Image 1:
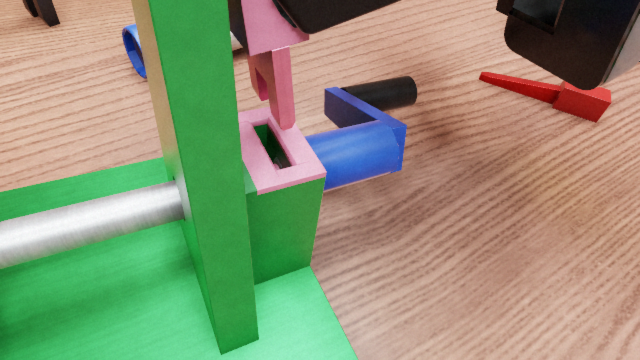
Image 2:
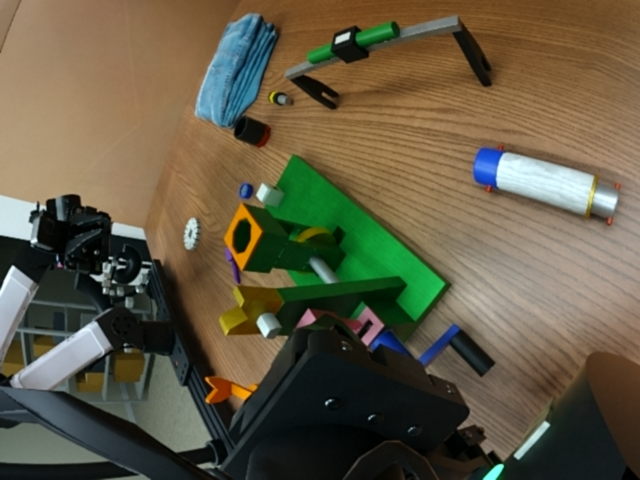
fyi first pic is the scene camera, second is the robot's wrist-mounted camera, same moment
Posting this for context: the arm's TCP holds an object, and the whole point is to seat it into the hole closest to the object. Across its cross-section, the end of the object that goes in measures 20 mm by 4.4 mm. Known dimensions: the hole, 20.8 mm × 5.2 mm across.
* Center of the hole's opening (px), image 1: (271, 142)
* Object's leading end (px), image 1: (273, 110)
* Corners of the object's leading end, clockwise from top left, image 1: (254, 93), (266, 90), (295, 128), (281, 133)
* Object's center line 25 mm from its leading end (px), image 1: (262, 20)
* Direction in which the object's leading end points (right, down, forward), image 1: [0.02, 0.68, 0.73]
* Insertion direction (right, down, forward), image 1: [-0.11, 0.68, 0.72]
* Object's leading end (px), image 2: (354, 332)
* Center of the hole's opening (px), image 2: (362, 331)
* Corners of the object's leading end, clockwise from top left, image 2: (360, 320), (363, 324), (347, 344), (345, 340)
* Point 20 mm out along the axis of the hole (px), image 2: (345, 333)
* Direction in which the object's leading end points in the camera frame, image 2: [0.73, 0.26, 0.63]
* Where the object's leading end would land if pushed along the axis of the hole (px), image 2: (363, 331)
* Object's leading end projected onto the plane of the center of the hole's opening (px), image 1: (272, 140)

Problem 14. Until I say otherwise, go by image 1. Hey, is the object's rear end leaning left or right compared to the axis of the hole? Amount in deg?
Left, 7.7°

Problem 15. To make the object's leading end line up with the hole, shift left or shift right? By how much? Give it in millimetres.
Left, 0.3 mm

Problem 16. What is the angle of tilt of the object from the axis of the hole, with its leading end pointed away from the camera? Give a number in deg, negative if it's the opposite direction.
0.1

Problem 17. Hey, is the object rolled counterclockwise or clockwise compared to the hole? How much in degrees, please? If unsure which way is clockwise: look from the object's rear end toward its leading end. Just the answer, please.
Counterclockwise, 1.6°

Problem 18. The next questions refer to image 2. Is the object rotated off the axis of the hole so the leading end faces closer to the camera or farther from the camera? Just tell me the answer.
Closer

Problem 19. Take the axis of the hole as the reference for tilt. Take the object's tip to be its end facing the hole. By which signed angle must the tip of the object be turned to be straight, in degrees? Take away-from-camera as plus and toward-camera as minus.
+2.3°
